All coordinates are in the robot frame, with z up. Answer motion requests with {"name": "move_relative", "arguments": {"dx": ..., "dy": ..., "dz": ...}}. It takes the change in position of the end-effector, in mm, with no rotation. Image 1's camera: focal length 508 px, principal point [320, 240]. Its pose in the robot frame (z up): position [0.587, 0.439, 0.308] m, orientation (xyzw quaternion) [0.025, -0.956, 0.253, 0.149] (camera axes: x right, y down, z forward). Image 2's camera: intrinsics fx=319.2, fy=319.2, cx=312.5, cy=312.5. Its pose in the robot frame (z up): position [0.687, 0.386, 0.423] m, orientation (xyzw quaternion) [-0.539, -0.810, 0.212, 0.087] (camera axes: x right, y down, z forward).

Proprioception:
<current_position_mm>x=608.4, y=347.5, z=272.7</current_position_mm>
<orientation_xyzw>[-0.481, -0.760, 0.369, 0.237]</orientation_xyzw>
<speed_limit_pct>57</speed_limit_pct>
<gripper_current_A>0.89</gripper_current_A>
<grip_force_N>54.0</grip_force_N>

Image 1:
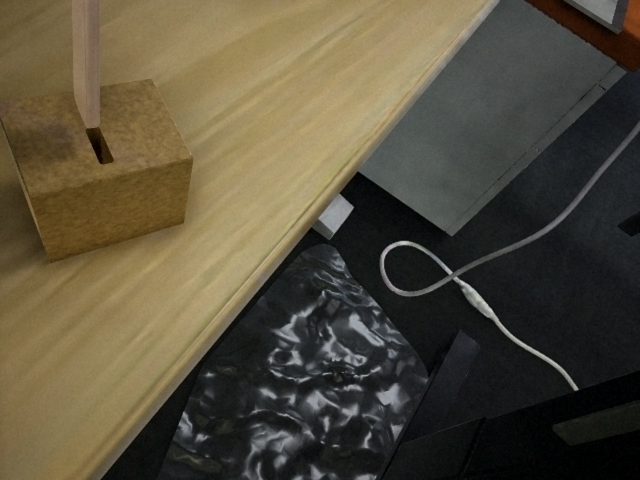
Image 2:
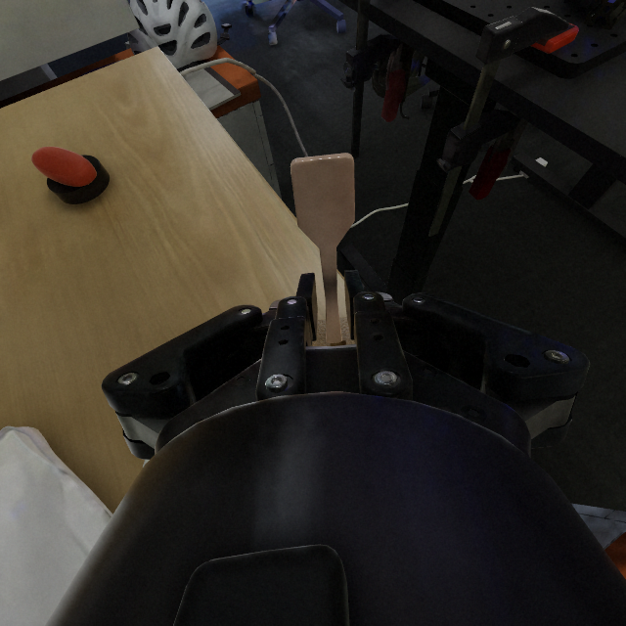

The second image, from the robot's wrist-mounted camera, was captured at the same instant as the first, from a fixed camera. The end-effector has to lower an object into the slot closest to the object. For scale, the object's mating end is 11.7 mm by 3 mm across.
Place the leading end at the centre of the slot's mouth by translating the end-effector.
{"name": "move_relative", "arguments": {"dx": -2.8, "dy": 1.8, "dz": -9.1}}
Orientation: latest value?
[-0.481, -0.760, 0.369, 0.237]
